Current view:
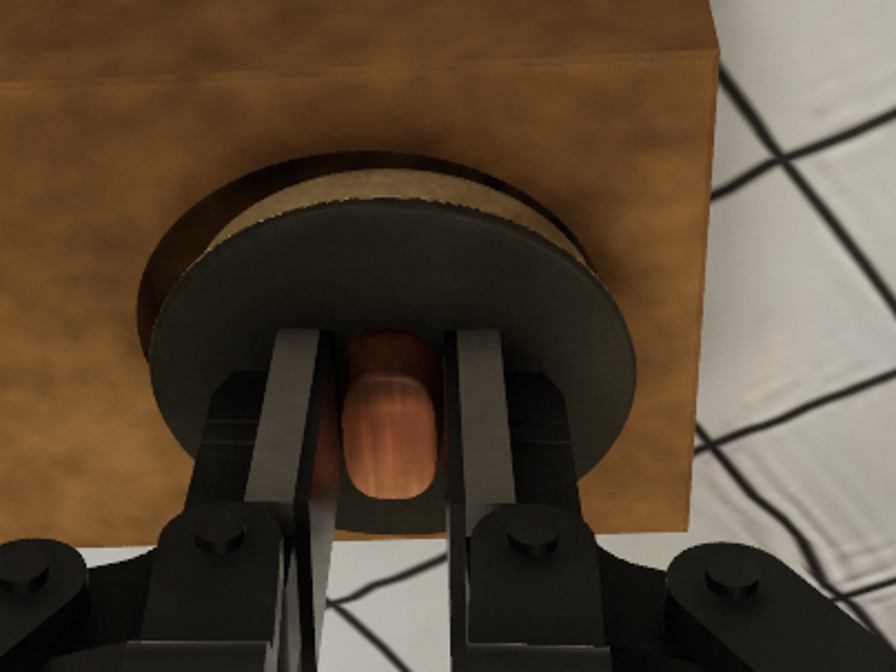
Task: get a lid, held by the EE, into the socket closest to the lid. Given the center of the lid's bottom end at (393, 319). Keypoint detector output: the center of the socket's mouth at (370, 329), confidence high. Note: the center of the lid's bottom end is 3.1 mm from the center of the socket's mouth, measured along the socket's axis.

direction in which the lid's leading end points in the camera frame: [0.05, -0.62, 0.78]
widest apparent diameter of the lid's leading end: 414 px
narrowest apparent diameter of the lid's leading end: 289 px
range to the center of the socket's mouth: 23.3 cm
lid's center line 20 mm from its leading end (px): (389, 441)
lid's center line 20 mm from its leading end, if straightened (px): (392, 441)
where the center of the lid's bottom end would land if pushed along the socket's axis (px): (393, 302)
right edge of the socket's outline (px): (605, 333)
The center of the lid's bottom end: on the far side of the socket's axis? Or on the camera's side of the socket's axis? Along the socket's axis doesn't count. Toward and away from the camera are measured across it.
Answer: camera's side
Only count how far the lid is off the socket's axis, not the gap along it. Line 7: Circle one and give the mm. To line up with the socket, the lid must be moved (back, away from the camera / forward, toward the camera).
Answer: Back, away from the camera, 5.1 mm
